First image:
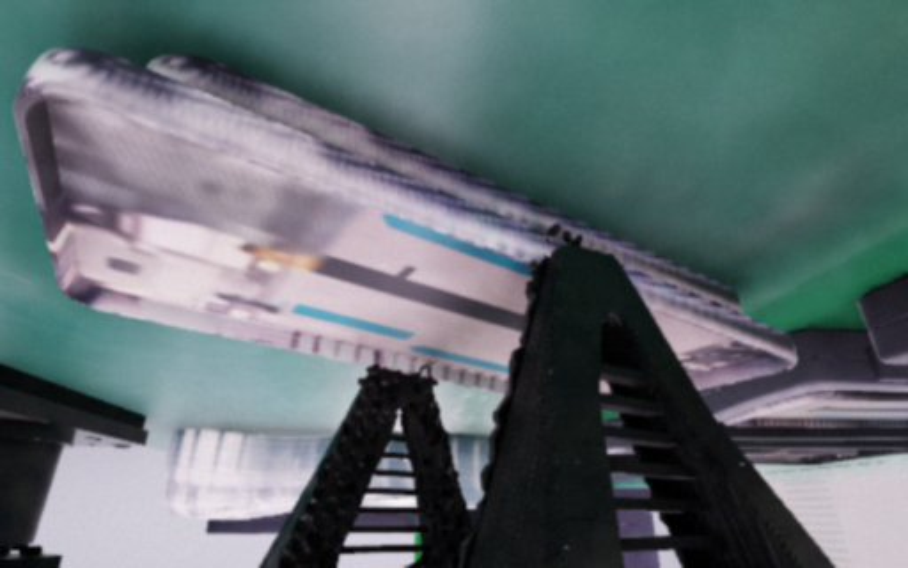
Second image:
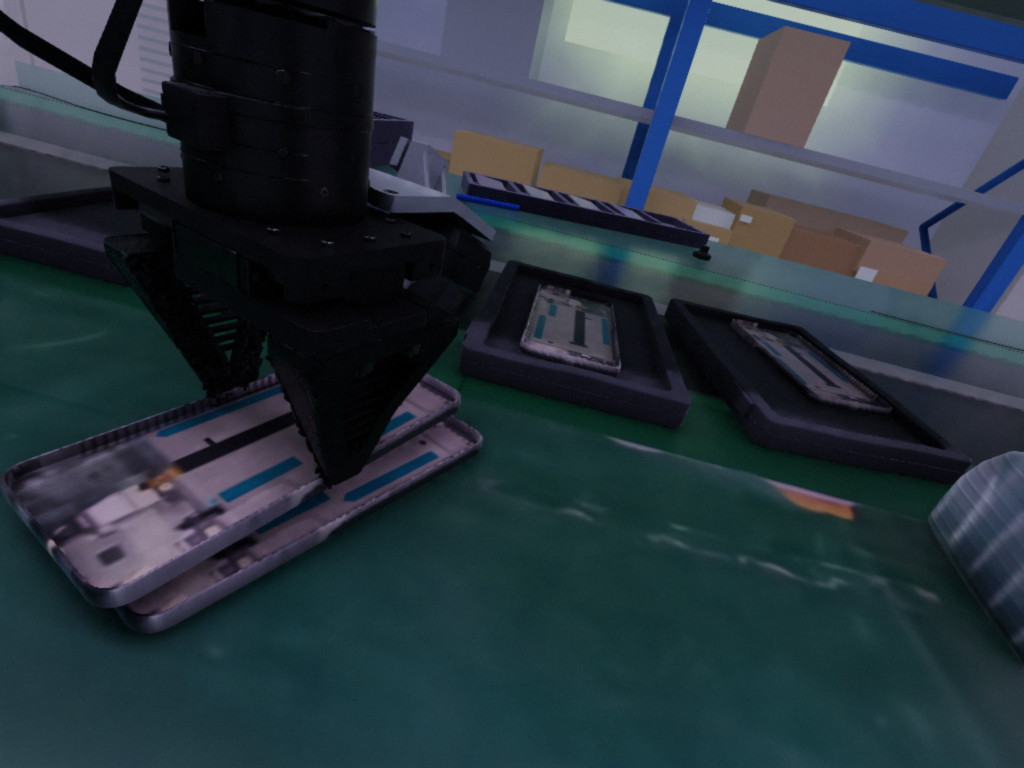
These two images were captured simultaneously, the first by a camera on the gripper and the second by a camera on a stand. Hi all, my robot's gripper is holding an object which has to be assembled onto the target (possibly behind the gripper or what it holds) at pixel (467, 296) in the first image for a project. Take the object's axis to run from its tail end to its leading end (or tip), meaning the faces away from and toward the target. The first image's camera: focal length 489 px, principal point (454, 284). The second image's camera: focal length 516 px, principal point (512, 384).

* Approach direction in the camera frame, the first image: [-0.01, -0.91, 0.42]
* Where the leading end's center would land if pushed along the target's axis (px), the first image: (464, 277)
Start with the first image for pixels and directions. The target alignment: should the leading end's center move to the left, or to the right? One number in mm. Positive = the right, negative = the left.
0.6
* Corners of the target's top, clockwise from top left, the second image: (39, 491), (394, 376), (490, 438), (136, 631)
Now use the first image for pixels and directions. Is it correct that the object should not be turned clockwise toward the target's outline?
No
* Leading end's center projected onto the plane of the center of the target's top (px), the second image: (280, 455)
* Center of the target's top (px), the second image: (310, 459)
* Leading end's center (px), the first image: (465, 306)
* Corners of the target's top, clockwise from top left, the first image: (131, 64), (756, 316), (571, 368), (106, 273)
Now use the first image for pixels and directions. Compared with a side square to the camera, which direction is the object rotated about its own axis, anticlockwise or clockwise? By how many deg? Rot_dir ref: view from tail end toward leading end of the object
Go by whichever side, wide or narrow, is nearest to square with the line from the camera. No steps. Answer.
32 degrees clockwise
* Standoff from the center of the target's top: 8.2 mm
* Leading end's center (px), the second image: (280, 440)
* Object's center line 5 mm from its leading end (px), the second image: (280, 431)
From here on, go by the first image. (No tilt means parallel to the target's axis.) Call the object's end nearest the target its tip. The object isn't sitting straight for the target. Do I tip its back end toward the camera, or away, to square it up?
Away
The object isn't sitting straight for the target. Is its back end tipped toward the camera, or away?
Toward
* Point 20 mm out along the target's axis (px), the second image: (312, 422)
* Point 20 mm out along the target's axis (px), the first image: (468, 366)
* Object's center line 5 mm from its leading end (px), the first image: (464, 325)
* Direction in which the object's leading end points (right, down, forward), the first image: [0.04, -0.89, 0.45]
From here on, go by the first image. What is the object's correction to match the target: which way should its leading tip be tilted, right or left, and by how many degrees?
Left, 3 degrees
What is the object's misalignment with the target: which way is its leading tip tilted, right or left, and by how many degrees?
Right, 3 degrees
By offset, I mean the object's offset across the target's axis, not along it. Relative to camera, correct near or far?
Far
